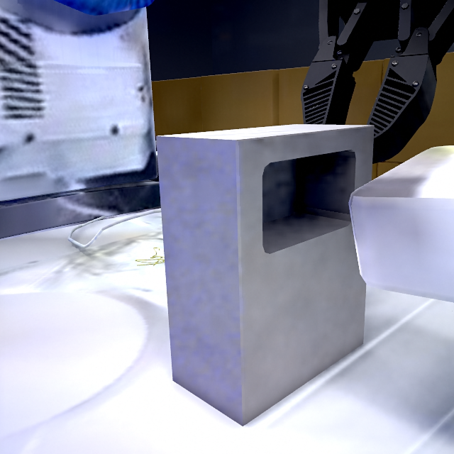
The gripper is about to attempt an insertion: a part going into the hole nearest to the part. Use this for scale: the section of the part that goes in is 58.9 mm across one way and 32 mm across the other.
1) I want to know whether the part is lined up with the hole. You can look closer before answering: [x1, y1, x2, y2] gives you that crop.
[170, 100, 410, 340]
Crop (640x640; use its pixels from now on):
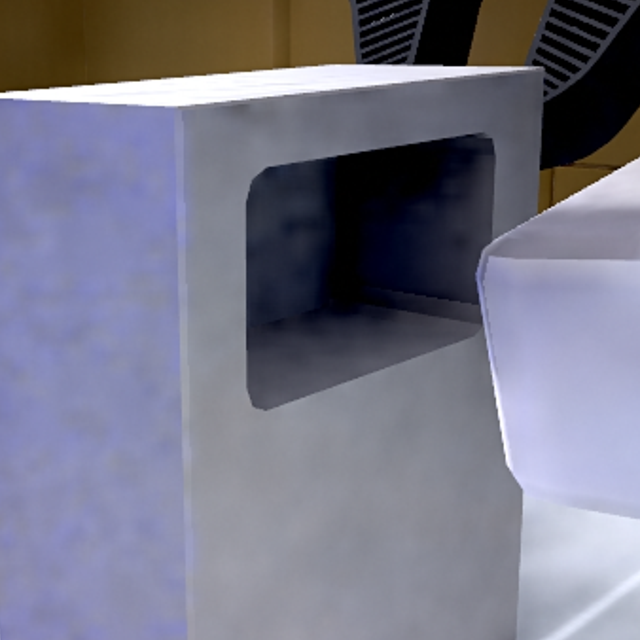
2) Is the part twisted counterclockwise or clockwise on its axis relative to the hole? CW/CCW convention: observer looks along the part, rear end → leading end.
Counterclockwise
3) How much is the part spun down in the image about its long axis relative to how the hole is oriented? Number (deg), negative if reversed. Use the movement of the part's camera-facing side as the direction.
9.7
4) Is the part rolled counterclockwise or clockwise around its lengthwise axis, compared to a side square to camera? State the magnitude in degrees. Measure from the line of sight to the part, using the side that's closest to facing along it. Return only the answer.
Counterclockwise, 20.7°
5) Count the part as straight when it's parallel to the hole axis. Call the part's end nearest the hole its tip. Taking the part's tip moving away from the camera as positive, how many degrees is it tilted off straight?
3.5°
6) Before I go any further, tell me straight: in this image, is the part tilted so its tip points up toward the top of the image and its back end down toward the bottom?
No
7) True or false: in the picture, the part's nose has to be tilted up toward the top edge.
True
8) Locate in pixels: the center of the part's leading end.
[593, 296]
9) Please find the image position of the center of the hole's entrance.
[382, 261]
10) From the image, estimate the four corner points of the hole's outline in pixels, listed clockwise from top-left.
[244, 170], [496, 129], [488, 331], [247, 417]
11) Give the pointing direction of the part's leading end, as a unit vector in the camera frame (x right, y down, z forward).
[-0.66, -0.06, 0.75]
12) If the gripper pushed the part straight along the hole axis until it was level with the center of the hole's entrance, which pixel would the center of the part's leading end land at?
[382, 264]
